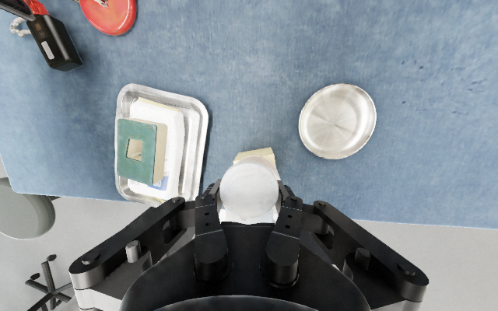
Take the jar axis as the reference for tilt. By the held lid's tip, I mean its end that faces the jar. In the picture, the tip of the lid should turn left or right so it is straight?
right
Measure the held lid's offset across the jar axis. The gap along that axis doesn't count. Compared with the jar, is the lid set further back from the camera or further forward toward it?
Further forward
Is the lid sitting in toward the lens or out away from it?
in
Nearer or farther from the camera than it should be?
nearer
